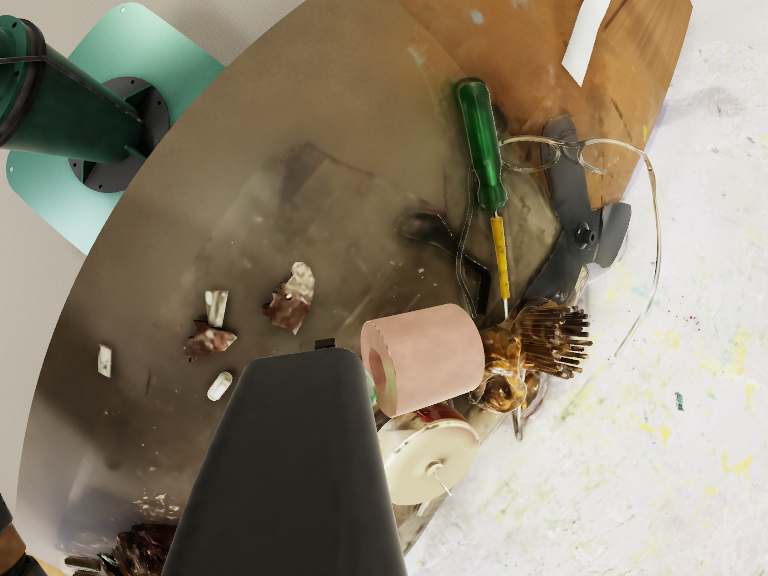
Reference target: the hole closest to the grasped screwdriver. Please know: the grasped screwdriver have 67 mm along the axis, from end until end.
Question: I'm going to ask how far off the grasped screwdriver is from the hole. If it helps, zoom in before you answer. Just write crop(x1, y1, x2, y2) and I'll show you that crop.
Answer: crop(310, 310, 460, 460)
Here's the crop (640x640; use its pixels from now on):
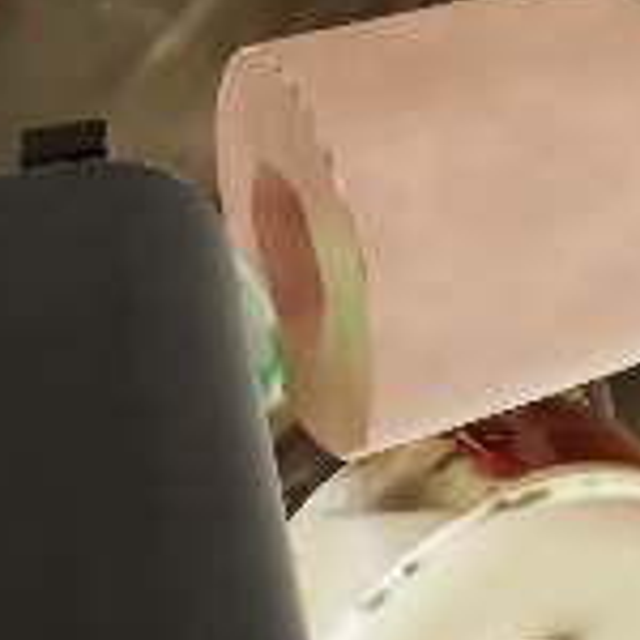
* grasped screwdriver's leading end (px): (264, 318)
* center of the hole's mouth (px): (286, 256)
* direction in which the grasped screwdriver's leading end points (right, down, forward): [0.93, -0.23, 0.29]
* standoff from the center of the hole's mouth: 6.4 mm
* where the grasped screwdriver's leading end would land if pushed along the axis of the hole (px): (306, 307)
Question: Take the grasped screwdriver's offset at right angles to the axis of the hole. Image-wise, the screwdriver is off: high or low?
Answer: Low
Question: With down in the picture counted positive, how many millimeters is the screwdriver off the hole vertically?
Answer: 8.0 mm
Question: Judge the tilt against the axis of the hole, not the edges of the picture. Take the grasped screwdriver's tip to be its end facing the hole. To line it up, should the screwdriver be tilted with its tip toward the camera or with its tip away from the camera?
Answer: Tilt it 4° with its tip away from the camera.
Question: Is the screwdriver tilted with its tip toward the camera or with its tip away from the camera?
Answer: It's tilted 4° with its tip toward the camera.
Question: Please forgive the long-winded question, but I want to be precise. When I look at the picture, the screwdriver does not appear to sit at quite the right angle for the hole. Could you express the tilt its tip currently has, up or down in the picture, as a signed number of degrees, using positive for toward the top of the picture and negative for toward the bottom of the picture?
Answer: +3°
